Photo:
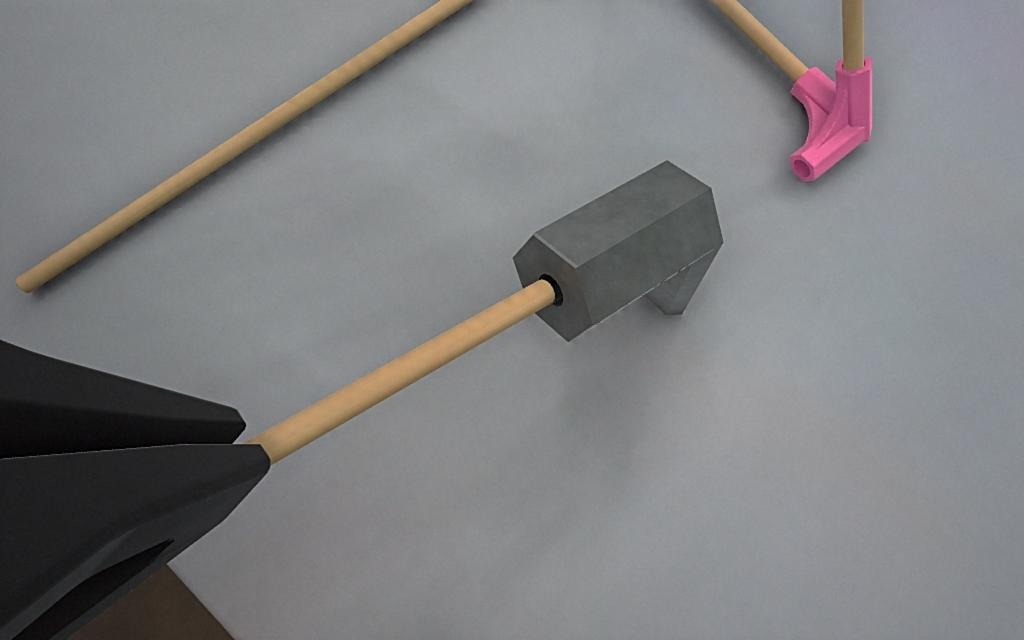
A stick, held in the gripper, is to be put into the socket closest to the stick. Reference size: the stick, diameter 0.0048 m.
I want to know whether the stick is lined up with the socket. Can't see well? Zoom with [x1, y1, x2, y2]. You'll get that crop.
[420, 210, 620, 410]
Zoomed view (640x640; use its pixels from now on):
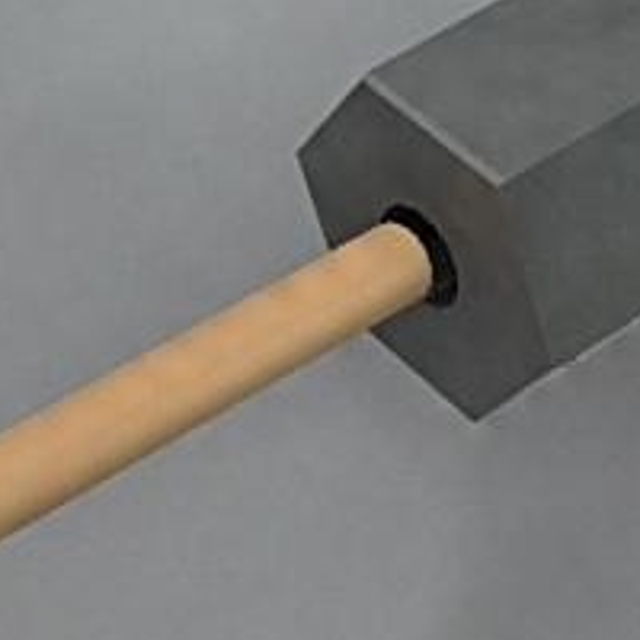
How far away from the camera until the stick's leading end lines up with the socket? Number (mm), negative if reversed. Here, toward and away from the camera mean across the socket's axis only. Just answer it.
+2.9
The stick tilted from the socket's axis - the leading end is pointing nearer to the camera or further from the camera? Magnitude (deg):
6 deg further
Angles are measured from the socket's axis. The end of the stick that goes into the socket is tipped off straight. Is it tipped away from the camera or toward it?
away
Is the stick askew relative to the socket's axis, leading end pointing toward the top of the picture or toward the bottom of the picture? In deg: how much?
1 deg down
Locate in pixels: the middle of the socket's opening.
(419, 256)
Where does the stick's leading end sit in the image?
(405, 258)
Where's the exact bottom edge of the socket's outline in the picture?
(449, 306)
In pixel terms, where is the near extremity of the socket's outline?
(444, 241)
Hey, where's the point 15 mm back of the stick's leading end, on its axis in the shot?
(208, 369)
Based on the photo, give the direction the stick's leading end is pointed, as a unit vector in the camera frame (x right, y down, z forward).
[0.74, -0.42, 0.53]
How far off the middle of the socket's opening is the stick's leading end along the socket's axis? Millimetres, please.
2.5 mm
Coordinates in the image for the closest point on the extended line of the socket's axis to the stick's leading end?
(387, 275)
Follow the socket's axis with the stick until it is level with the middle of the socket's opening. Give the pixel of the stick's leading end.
(437, 239)
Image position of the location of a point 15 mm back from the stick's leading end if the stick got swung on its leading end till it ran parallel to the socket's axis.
(199, 381)
